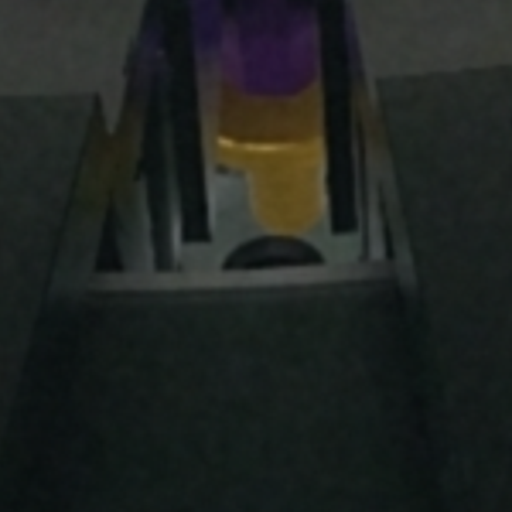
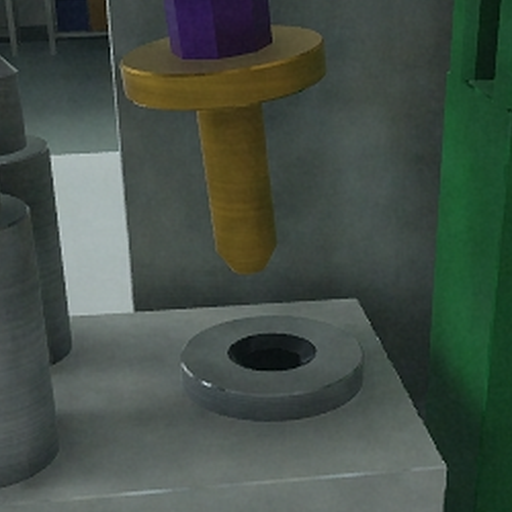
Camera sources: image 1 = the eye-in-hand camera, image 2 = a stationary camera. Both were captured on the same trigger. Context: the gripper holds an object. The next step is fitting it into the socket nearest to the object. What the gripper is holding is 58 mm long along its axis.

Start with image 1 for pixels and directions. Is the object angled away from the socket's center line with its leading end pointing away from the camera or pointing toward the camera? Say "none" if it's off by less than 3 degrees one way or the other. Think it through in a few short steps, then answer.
Leading end at (290, 220)
30 mm back along its center line: (272, 40)
If it were straight, that would be at (269, 19)
The difference has a component of 20.5 px toward the camera
At about 6.51 px/mm, that's 20.5 / 6.51 = 3.1 mm
Its rear end leans asin(3.1 / 30) = 6° that way, so its leading end points away from the camera
Final answer: away
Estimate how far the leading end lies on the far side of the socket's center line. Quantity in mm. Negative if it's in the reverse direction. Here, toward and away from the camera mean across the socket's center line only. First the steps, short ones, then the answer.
Image 1: leading end at (290, 220), socket at (273, 273)
Image 2: leading end at (249, 266), socket at (272, 351)
Let g be the gap along the axis, d the offset away from image 1's camera, and s the offset to the right in image 1
s ≈ 2.6 mm
In image 1 it looks 5.8 mm out along the axis: 0.65 g + 0.76 d - 0.01 s = 5.8
In image 2 it looks -2.8 mm across the axis (right is positive): 0.86 d + 0.5 s = -2.8
Solving: g = 14.5 mm, d = -4.8 mm
Final answer: -4.8
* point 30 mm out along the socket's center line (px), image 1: (252, 95)
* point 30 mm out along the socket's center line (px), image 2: (268, 140)
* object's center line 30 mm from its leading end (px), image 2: (219, 29)
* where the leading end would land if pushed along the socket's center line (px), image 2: (252, 366)
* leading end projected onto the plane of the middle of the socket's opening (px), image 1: (298, 300)
